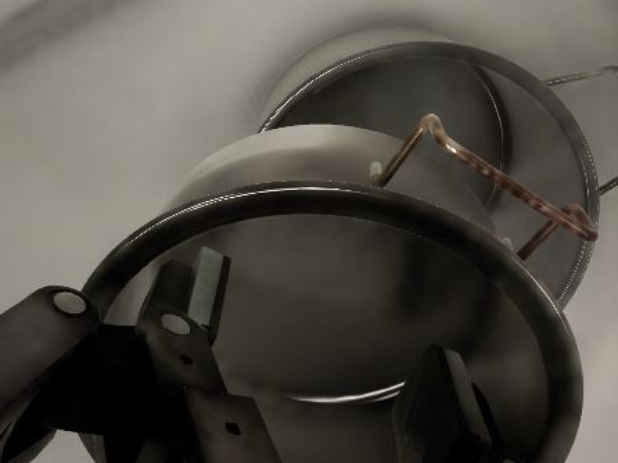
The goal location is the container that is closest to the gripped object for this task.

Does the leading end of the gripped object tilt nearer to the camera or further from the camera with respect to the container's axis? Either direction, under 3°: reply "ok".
nearer
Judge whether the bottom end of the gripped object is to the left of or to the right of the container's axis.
left
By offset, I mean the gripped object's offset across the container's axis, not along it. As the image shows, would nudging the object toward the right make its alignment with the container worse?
No
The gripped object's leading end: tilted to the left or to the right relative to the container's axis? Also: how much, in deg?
right, 9°
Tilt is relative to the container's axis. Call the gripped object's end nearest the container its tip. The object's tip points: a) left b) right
b
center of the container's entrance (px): [413, 229]
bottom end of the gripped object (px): [322, 277]
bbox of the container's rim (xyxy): [242, 56, 585, 378]
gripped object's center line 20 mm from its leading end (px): [318, 329]
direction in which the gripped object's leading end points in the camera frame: [0.11, -0.50, 0.86]
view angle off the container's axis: 23°
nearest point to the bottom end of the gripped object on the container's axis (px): [424, 252]
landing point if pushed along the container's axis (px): [319, 252]
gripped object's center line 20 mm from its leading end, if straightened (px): [328, 314]
